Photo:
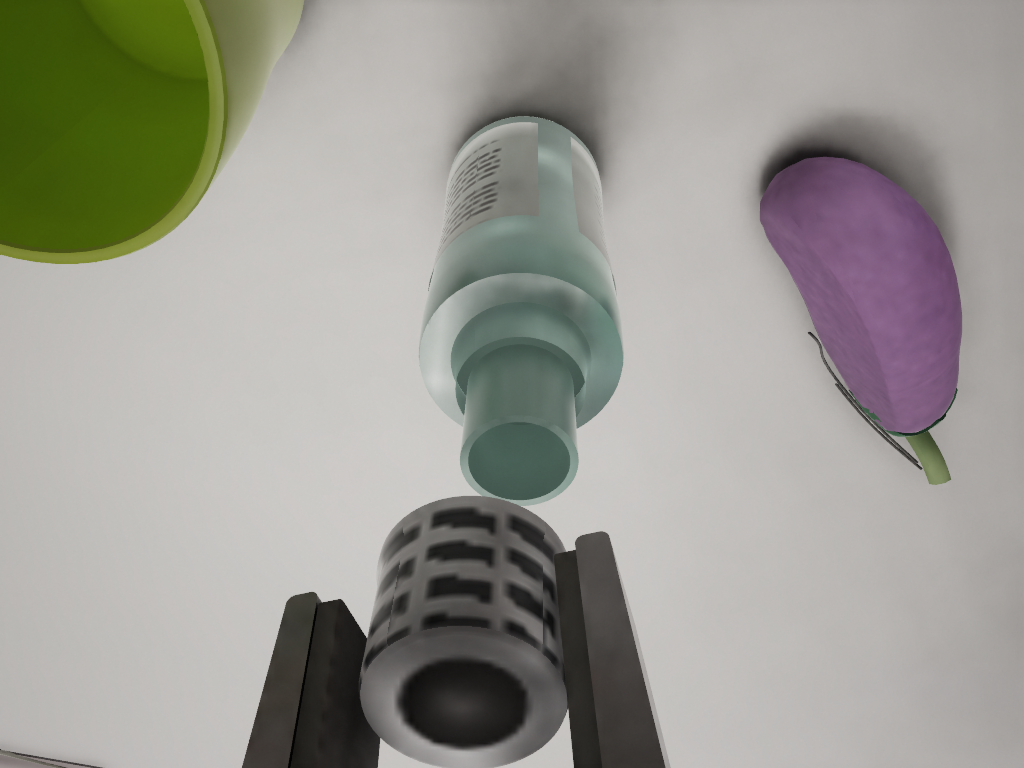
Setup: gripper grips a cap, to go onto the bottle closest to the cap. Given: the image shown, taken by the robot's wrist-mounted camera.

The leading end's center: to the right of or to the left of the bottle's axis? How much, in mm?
left, 6.2 mm
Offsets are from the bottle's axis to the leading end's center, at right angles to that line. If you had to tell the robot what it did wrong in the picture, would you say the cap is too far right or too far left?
I'd say it's too far left.
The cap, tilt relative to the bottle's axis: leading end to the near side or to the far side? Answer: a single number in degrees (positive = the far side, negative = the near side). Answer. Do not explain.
6
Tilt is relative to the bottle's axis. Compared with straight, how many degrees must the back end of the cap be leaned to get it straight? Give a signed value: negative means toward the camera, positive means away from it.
+6°
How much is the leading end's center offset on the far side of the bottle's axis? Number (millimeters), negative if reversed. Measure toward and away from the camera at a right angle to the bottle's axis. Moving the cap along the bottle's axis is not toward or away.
-0.9
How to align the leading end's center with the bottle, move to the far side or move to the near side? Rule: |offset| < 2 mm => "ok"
ok
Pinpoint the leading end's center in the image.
(474, 573)
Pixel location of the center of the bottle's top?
(519, 462)
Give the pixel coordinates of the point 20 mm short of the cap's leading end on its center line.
(465, 684)
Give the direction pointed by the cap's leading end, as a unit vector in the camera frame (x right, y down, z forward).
[0.02, -0.49, 0.87]
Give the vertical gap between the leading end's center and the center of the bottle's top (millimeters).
25.7 mm
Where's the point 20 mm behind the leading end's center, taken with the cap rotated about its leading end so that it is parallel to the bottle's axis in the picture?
(465, 695)
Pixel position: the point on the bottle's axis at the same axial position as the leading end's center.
(517, 579)
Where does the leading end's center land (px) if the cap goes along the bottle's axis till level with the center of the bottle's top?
(482, 456)
